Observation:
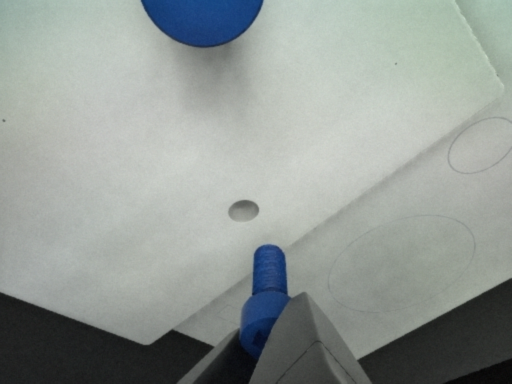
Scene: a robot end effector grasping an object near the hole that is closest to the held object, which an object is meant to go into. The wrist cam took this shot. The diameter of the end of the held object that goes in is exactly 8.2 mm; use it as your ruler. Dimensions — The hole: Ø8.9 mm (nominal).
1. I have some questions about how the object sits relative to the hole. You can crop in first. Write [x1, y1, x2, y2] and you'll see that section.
[90, 94, 380, 384]
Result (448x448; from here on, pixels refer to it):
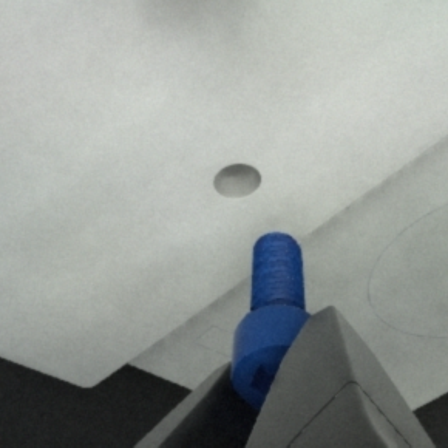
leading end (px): [277, 251]
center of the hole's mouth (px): [237, 182]
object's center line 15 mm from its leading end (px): [279, 312]
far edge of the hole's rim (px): [240, 198]
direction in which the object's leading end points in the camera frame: [0.01, -0.47, 0.88]
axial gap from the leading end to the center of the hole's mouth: 20.1 mm
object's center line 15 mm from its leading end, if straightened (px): [292, 327]
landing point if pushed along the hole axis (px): [261, 171]
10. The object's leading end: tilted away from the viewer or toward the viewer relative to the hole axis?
away
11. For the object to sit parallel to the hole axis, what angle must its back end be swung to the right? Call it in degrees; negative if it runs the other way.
6
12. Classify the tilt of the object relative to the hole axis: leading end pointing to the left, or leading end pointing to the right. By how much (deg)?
6° right
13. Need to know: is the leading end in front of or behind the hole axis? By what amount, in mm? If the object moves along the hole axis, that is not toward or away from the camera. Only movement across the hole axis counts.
1.8 mm in front
